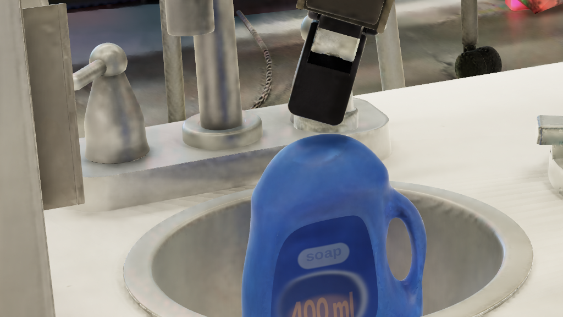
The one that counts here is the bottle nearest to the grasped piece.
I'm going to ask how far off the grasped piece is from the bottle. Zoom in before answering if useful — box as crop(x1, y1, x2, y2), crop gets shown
crop(280, 70, 380, 170)
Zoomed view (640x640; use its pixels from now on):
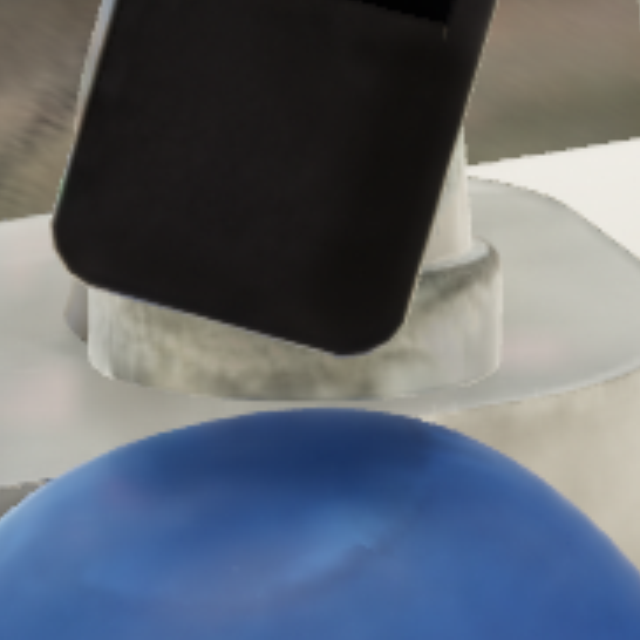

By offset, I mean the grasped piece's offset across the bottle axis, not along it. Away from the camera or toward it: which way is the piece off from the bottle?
away

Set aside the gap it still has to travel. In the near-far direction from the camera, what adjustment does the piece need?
Move it nearer the camera.

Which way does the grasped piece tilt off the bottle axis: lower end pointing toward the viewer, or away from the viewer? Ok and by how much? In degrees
9° toward

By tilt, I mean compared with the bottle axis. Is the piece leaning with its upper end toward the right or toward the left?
Its upper end is leaning toward the right.

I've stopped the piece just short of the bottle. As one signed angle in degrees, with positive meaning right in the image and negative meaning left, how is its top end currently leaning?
3°
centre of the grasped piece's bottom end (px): [294, 365]
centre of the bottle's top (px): [298, 433]
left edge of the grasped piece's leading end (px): [87, 363]
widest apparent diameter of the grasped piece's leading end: 412 px
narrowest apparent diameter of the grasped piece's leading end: 77 px
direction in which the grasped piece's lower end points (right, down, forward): [0.00, 0.98, 0.20]
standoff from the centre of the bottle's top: 3 mm
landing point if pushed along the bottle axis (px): [296, 410]
